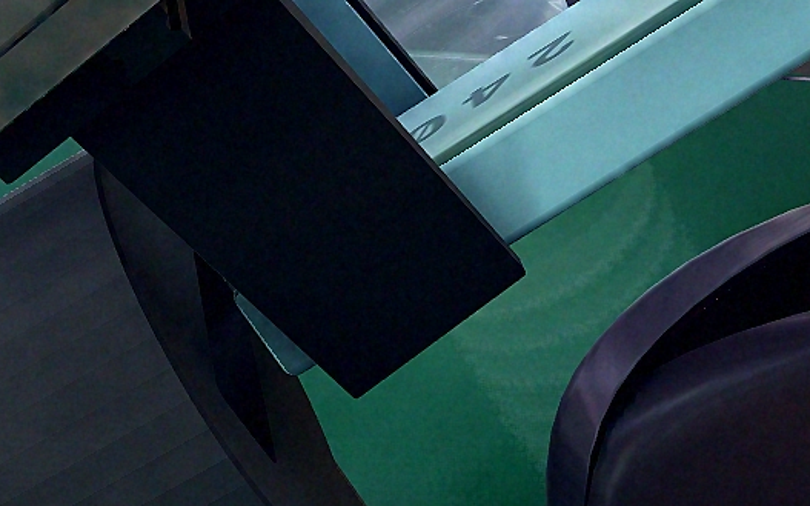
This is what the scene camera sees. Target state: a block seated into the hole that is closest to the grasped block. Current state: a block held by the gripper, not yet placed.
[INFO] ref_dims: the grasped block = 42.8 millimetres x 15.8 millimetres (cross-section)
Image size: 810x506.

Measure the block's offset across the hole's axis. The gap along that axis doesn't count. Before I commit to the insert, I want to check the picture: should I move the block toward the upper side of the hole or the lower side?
Move it toward the lower side in the picture.

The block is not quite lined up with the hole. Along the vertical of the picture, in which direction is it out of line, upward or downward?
Upward

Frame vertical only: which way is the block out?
Toward the top

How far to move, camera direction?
5 mm toward the camera.

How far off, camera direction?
5 mm too far from the camera.

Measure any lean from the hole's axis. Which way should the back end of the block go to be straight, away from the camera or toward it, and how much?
Away from the camera, 3 degrees.

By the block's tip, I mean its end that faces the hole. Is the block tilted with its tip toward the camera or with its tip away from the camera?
It's tilted 3° with its tip away from the camera.

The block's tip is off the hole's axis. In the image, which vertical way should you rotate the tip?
Up

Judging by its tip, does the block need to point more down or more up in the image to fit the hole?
up

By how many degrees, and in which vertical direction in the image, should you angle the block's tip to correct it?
2° up
